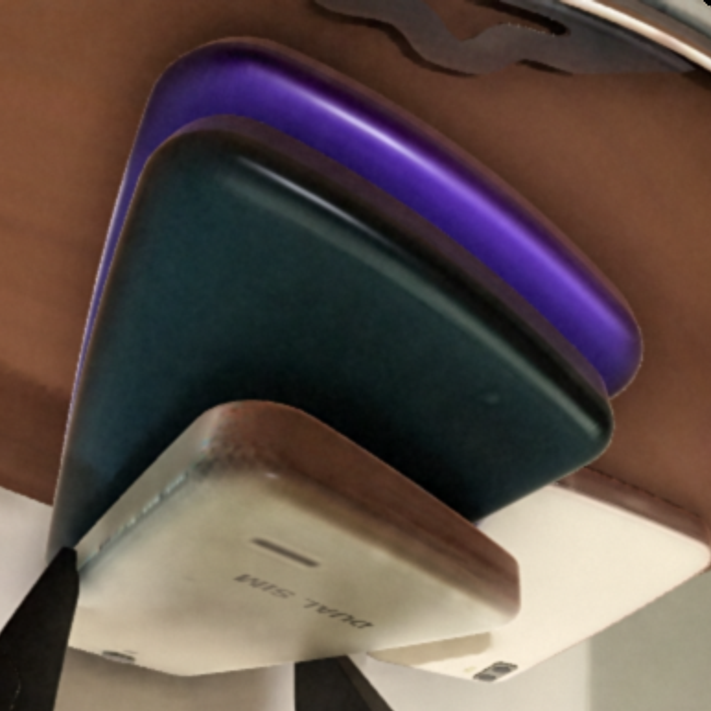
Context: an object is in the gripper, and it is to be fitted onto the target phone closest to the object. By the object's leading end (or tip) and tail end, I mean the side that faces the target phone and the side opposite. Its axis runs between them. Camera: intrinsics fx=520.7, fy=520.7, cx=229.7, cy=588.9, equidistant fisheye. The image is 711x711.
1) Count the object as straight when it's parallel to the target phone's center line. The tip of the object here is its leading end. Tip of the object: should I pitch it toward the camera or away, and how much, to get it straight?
Away, 3.2°
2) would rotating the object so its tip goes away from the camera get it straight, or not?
yes
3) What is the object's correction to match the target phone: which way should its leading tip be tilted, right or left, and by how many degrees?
Right, 4.7 degrees
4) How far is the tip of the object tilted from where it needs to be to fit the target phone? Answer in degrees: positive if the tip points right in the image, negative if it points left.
-4.7°
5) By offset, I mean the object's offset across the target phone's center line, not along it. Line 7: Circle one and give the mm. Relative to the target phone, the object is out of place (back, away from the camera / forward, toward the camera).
Back, away from the camera, 18.6 mm
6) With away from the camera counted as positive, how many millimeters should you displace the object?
-18.6 mm
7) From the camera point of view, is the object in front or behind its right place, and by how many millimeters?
Behind, 18.6 mm
